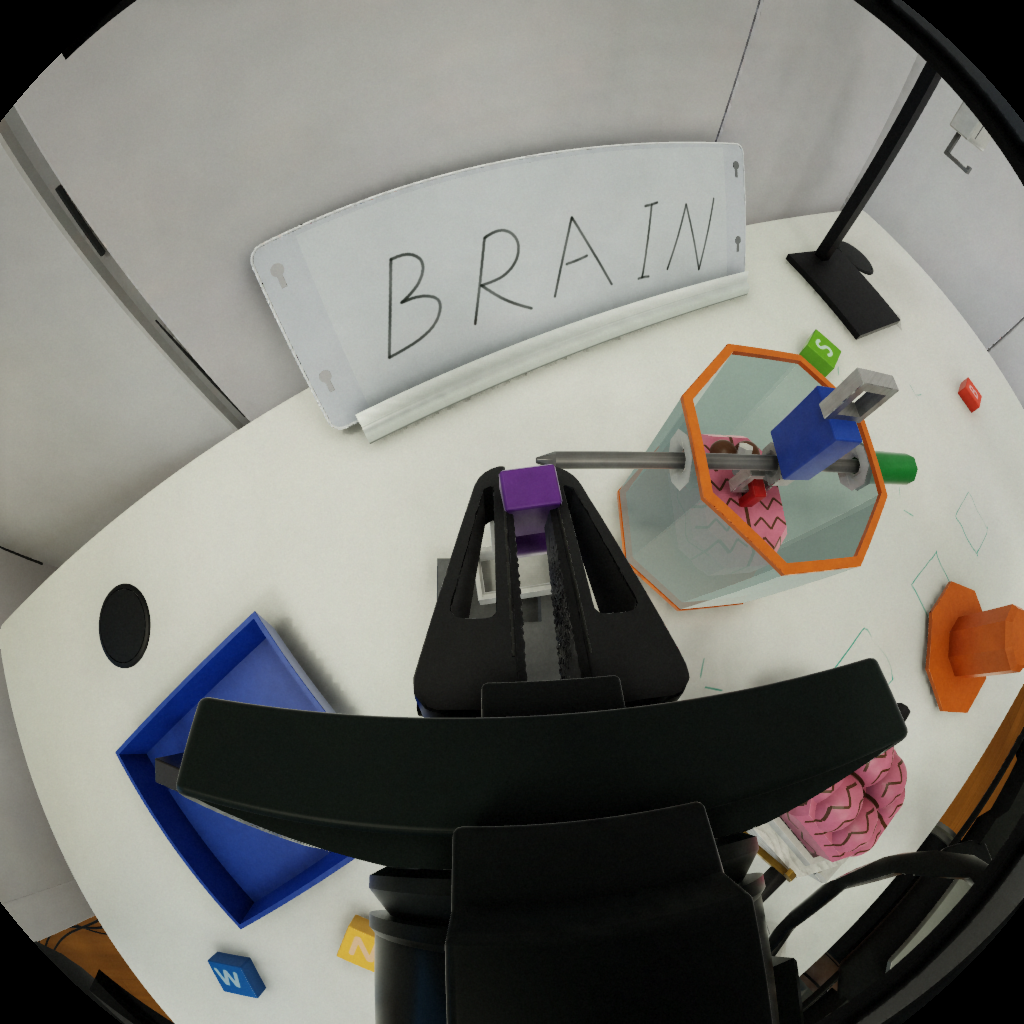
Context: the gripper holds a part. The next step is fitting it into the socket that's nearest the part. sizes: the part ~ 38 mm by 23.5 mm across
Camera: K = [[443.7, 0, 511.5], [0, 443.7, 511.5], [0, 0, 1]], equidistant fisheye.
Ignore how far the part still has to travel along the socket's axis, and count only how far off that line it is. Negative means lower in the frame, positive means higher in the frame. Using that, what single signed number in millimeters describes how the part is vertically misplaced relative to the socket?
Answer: +8.9 mm
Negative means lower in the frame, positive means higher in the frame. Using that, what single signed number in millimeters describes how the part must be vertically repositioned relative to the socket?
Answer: -8.9 mm
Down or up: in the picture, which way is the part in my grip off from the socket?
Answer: up
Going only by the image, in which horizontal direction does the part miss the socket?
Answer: Rightward
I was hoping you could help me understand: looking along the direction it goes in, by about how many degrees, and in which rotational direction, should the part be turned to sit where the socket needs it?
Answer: 7° clockwise
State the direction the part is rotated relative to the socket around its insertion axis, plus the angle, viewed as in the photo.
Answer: counterclockwise, 7°
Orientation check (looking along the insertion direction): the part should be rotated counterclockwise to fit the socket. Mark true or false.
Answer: False
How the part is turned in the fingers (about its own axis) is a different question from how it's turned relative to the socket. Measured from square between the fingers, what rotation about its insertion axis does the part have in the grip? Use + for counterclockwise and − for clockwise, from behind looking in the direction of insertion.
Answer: 7°
